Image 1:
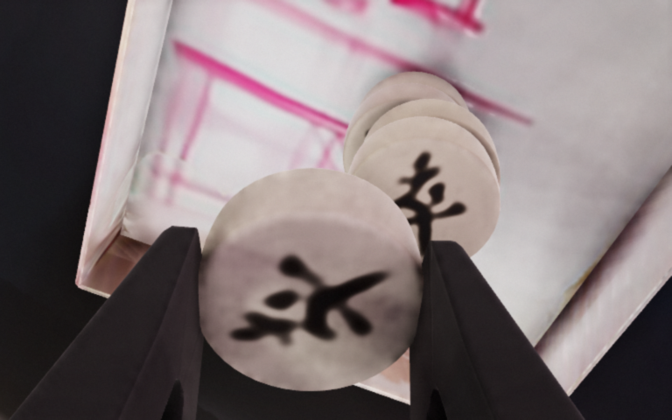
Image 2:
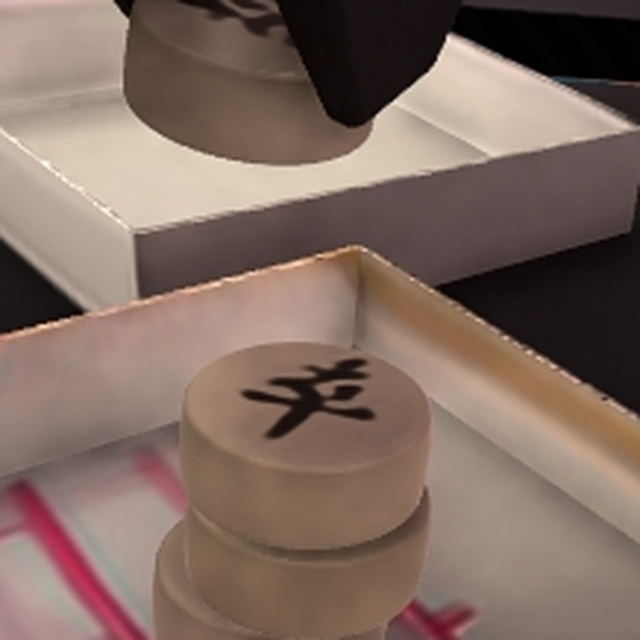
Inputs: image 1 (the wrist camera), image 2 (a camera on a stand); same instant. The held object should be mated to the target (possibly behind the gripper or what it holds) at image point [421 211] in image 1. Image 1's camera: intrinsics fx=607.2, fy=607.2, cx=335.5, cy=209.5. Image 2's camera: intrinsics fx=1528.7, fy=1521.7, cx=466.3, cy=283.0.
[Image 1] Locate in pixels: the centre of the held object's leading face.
(311, 257)
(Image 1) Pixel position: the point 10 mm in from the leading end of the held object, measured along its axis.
(310, 309)
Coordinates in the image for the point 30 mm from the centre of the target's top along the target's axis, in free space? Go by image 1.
(425, 329)
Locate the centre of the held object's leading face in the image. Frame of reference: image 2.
(248, 110)
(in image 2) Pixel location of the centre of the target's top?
(309, 398)
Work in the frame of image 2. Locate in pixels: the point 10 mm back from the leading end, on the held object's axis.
(262, 22)
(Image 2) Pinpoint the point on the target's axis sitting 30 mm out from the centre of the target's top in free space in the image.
(330, 134)
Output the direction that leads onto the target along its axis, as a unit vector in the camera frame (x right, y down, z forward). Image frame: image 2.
[-0.11, 0.89, 0.44]
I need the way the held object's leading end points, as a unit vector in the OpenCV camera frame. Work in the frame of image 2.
[-0.21, 0.84, 0.49]
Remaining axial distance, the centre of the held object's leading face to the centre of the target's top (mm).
27 mm
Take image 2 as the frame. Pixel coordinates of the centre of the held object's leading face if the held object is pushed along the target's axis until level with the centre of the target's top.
(236, 329)
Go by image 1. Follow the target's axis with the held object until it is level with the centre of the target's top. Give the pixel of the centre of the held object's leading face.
(334, 166)
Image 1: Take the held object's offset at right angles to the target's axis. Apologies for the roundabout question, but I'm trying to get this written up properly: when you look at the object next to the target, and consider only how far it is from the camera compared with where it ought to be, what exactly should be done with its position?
Move it farther from the camera
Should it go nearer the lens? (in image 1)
No
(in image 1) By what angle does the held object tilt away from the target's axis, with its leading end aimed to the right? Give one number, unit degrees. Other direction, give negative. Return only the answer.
-7.0
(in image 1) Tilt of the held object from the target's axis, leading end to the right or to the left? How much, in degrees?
7.0° left
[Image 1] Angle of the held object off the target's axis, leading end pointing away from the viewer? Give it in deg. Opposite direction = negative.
-0.5
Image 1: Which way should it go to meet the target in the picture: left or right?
Right
